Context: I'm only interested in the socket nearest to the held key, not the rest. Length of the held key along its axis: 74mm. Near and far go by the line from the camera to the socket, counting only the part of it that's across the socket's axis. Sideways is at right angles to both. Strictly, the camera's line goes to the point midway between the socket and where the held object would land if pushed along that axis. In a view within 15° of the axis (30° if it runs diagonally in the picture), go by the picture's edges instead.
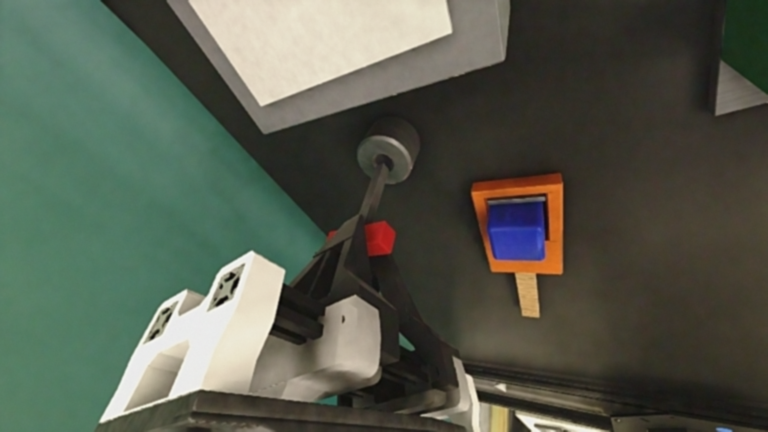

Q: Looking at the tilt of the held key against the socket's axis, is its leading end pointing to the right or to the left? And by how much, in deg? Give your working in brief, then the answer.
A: Leading end at (382, 167)
30 mm back along its center line: (372, 197)
If it were straight, that would be at (368, 194)
The difference has a component of 5.3 px to the right
At about 1.46 px/mm, that's 5.3 / 1.46 = 3.6 mm
Its rear end leans asin(3.6 / 30) = 7° that way, so its leading end points to the left
Final answer: Left, 7°
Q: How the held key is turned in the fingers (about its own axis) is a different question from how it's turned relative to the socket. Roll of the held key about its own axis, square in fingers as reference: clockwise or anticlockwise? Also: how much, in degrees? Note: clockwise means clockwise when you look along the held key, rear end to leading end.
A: Can't tell exactly from this view: probably between 5° clockwise and 25° anticlockwise. I'd look again from closer, or from another side.
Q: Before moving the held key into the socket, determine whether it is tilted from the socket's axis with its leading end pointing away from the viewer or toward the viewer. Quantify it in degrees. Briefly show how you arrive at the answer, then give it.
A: If it were straight, the held key would be seen about 42° from end-on
It's seen about 46° from end-on
Its rear end leans 46 - 42 = 4° away from the viewer, so its leading end points toward the viewer
Final answer: Toward, 4°
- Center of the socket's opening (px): (382, 162)
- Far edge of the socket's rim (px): (379, 170)
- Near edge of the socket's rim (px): (386, 155)
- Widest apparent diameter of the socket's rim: 22 px
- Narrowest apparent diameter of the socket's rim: 16 px
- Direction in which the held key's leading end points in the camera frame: [0.22, -0.79, 0.57]
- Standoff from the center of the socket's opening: 4.6 mm
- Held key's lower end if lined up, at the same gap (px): (380, 166)
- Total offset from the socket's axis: 1.6 mm
